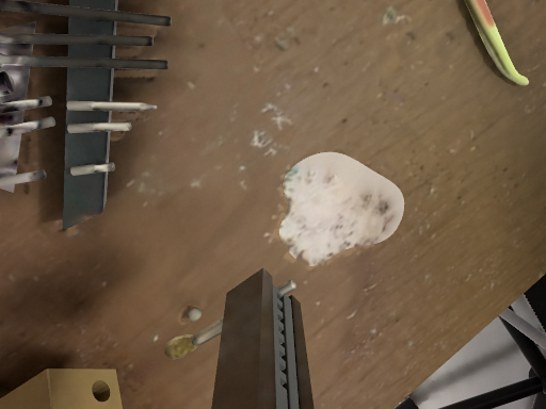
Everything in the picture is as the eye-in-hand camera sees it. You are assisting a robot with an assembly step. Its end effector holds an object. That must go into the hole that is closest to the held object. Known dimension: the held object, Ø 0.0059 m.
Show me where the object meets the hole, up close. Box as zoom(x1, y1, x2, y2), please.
zoom(70, 229, 250, 409)
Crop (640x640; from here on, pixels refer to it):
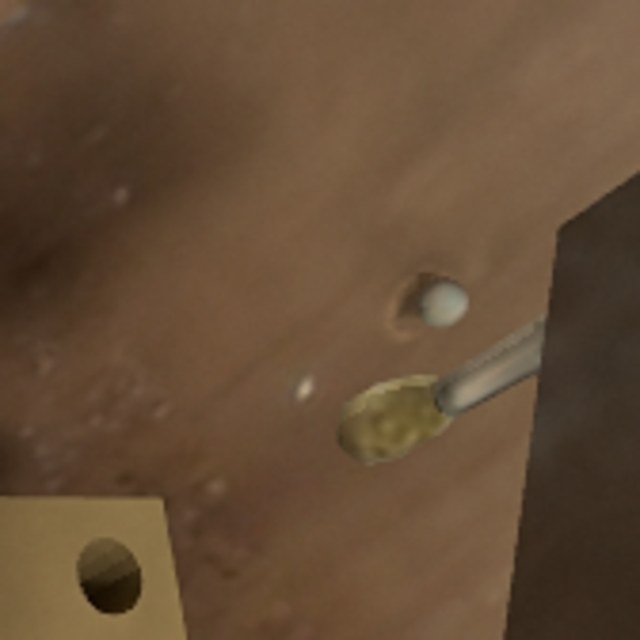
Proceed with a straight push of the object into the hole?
Not yet. Move the object 1.6 mm toward the viewer. Then push it straight in.
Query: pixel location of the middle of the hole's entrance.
(110, 576)
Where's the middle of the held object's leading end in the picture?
(348, 442)
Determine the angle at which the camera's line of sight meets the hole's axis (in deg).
43
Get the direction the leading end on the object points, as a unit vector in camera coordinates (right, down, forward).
[-0.76, 0.51, 0.41]
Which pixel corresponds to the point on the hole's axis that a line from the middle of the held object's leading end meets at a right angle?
(335, 446)
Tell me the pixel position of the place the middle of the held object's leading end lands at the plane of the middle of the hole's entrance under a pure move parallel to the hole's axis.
(124, 571)
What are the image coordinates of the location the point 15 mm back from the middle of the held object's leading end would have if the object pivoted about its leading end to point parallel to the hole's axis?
(483, 364)
